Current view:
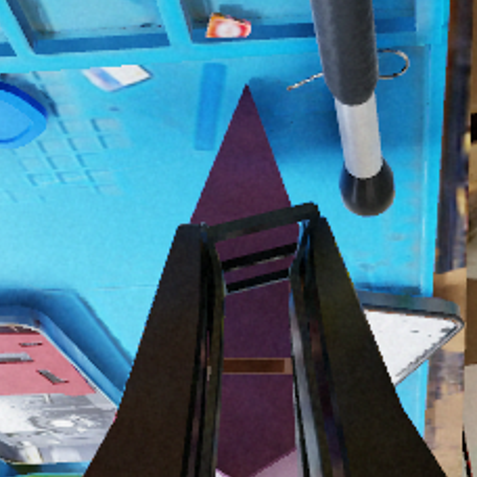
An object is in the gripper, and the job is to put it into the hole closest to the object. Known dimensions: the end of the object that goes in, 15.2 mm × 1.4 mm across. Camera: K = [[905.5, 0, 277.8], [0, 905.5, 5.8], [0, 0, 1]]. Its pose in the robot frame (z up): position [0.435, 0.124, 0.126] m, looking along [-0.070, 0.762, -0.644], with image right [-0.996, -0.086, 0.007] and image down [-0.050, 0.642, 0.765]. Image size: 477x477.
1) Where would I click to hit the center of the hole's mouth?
(240, 365)
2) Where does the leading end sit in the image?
(260, 282)
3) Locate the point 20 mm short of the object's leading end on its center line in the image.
(261, 246)
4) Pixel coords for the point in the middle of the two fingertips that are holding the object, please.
(258, 257)
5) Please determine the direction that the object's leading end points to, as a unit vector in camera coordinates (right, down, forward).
[-0.02, 0.51, 0.86]
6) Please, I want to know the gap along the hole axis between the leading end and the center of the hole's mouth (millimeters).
32
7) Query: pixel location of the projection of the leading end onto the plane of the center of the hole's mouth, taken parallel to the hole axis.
(259, 352)
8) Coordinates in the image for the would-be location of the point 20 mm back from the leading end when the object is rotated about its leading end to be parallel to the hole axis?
(261, 224)
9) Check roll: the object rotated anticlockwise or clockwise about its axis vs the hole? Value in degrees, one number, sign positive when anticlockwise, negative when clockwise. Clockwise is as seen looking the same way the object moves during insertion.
14.6
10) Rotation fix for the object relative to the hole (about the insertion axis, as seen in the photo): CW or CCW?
CW
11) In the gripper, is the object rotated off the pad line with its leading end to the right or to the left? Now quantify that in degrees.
1.2 degrees right
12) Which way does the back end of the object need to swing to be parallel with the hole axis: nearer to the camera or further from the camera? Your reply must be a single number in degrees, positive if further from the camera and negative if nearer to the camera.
9.3
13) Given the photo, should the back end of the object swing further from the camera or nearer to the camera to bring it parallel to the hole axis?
further
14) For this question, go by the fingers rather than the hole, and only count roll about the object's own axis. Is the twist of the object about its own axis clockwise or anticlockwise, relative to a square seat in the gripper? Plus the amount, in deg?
13.7 degrees anticlockwise
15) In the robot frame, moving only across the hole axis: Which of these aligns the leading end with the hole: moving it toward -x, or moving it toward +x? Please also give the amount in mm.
4 mm +x
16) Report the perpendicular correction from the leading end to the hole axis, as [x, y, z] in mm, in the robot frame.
[3.5, 0.2, 2.5]
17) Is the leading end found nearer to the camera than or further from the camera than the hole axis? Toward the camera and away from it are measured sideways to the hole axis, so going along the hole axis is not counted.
further
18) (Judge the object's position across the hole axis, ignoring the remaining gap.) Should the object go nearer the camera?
Yes
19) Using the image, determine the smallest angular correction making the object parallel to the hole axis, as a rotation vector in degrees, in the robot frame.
[9, 1, 0]
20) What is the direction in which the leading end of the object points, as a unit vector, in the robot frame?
[-0.06, 0.98, -0.16]
